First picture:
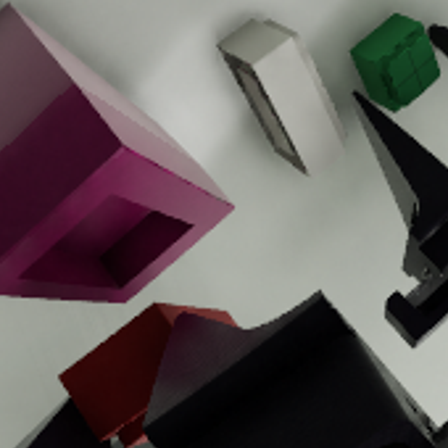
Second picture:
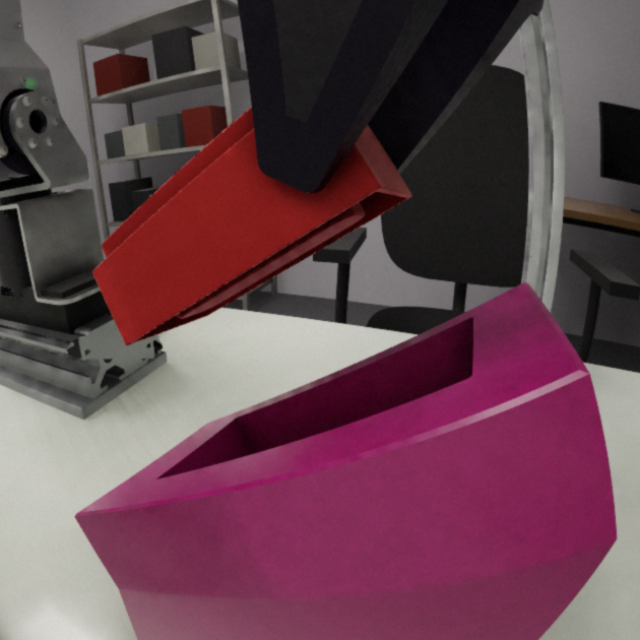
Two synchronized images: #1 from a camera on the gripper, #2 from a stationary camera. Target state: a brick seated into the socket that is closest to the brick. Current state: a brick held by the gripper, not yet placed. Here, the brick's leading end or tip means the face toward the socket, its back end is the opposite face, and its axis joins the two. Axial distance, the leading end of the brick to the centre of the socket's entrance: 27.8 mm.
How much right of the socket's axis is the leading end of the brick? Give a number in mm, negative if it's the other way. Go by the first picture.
-7.1
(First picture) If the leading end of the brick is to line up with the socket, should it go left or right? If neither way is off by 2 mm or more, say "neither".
right
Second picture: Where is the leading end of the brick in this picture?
[266, 271]
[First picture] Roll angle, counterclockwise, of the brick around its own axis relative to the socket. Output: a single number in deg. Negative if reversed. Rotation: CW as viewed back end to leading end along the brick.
-1.1
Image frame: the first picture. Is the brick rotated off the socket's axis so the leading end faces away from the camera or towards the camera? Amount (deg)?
away, 1.0 degrees
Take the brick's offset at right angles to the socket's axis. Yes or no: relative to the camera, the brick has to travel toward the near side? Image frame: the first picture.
Yes
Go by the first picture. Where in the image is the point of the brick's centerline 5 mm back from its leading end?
[162, 354]
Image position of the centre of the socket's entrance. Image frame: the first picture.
[116, 249]
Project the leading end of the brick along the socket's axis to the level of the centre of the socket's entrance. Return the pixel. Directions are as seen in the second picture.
[329, 391]
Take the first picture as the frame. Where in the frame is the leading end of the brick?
[152, 340]
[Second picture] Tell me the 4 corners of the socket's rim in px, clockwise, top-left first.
[155, 479], [236, 417], [473, 316], [472, 376]
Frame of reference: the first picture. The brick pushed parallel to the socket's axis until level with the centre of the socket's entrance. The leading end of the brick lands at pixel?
[97, 264]
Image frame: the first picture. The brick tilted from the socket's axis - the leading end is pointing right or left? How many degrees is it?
right, 1.7 degrees
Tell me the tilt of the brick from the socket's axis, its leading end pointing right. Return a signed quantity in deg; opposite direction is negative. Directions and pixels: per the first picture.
1.7
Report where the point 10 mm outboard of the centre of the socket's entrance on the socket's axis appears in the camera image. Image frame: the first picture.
[136, 275]
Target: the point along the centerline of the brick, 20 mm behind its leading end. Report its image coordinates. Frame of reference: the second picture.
[222, 190]
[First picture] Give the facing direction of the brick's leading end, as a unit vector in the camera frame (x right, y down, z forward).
[-0.55, -0.67, 0.49]
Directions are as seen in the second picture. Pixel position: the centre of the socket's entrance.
[314, 406]
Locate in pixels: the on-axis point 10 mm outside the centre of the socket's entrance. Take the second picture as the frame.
[291, 360]
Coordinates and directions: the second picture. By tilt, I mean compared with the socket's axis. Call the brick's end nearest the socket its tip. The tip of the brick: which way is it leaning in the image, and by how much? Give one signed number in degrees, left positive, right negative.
1.9°
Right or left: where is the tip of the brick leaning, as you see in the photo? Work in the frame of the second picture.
left
